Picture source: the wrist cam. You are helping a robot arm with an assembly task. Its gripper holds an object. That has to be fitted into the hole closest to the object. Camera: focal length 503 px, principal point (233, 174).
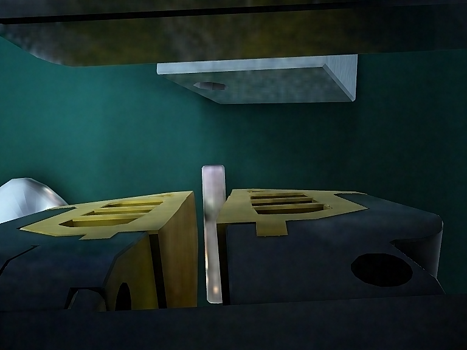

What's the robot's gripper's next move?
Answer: Swing the object's tail end 6.1 degrees to the left, pivoting on its leading end. Move the object 1.7 mm to the left and 1.7 mm nearer to the camera. Then guide it straight in.
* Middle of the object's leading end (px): (213, 165)
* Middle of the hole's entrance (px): (211, 86)
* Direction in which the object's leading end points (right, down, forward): [-0.04, -1.00, 0.06]
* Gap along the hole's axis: 19.2 mm
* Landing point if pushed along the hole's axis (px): (218, 88)
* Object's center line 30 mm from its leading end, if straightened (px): (204, 288)
